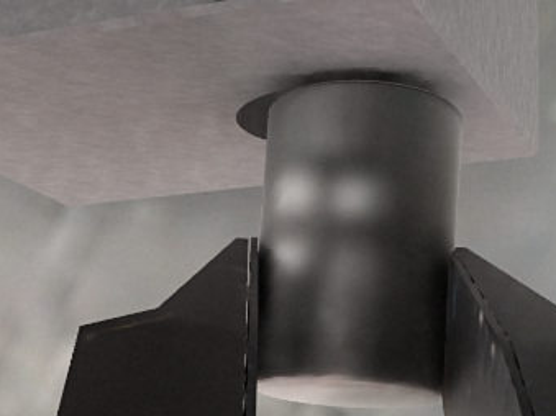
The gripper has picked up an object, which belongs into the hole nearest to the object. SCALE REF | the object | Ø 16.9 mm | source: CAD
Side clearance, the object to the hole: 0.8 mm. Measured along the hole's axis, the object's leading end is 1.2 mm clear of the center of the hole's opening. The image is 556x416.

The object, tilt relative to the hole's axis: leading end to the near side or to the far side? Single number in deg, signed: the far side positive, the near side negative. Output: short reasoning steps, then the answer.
If it were straight, the object would be seen about 72° from end-on
It's seen about 71° from end-on
Its back end leans 72 - 71 = 1° to the near side, so its leading end points to the far side
So: 1
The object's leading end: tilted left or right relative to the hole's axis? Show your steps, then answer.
Leading end at [365, 111]
20 mm back along its center line: [350, 335]
If it were straight, that would be at [364, 336]
The difference has a component of 14.7 px left
At about 11.58 px/mm, that's 14.7 / 11.58 = 1.3 mm
Its back end leans asin(1.3 / 20) = 4° that way, so its leading end points right
So: right
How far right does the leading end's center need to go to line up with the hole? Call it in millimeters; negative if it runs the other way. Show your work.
Leading end at [365, 111], hole at [337, 118]
Gap along the axis ≈ 1.2 mm
Pushed straight in, it lands at [365, 97]
Its miss has a component of 28.2 px right
Scale that way ≈ 11.18 px/mm
Offset = 28.2 / 11.18 = 2.5 mm
So: -2.5
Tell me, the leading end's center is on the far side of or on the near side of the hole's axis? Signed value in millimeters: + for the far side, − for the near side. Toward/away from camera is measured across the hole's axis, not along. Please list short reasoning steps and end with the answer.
Leading end at [365, 111], hole at [337, 118]
Gap along the axis ≈ 1.2 mm
Pushed straight in, it lands at [365, 97]
Its miss has a component of 19.9 px to the near side
Scale that way ≈ 3.57 px/mm
Offset = 19.9 / 3.57 = 5.6 mm
So: -5.6
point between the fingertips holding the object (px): [346, 270]
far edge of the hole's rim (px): [338, 148]
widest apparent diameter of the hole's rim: 204 px
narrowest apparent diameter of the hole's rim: 64 px
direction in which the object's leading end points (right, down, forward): [0.08, -0.99, 0.08]
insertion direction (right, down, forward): [0.01, -1.00, 0.08]
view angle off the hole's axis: 72°
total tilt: 4°
